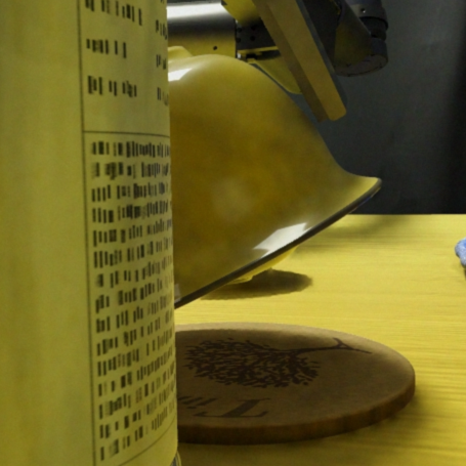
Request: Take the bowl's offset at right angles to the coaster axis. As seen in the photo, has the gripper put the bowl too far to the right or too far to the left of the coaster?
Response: It has put it too far to the left.
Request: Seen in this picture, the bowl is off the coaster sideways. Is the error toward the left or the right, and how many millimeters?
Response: Toward the left, 0.9 mm
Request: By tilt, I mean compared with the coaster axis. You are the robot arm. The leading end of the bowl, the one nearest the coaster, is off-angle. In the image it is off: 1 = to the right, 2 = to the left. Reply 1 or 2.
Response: 1
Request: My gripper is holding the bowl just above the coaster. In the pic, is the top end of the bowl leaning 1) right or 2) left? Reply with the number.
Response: 2
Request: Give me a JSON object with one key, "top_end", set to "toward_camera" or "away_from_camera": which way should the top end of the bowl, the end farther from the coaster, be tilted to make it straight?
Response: {"top_end": "toward_camera"}
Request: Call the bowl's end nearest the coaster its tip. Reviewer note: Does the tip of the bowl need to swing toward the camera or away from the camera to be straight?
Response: The tip needs to swing 2° away from the camera.
